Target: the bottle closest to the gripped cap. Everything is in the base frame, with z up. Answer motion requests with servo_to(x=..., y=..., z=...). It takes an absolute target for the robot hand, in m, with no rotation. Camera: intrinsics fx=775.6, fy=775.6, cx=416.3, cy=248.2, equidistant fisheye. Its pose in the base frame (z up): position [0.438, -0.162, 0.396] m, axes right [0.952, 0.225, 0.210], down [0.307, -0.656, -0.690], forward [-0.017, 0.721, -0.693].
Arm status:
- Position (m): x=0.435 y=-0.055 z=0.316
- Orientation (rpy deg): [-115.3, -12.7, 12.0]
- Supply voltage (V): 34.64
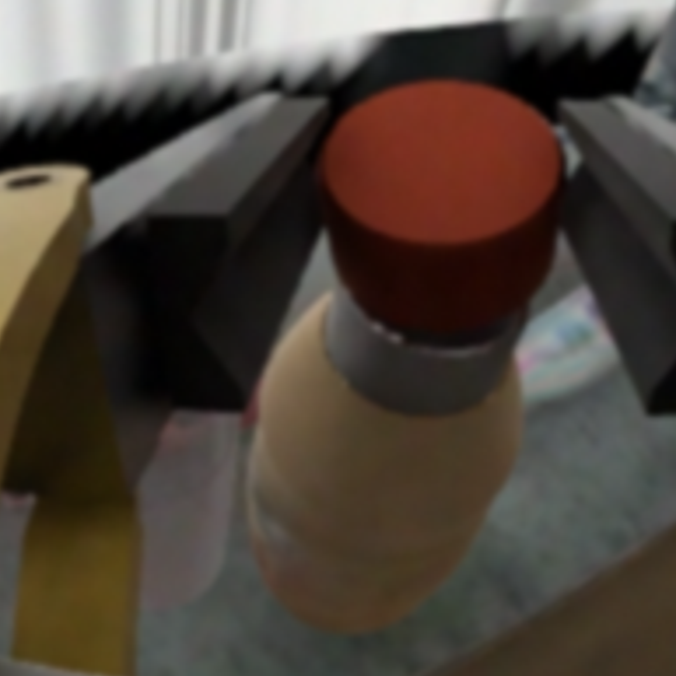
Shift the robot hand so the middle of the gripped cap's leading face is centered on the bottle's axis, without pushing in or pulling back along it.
servo_to(x=0.436, y=-0.059, z=0.316)

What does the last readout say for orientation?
[-115.3, -12.7, 12.0]
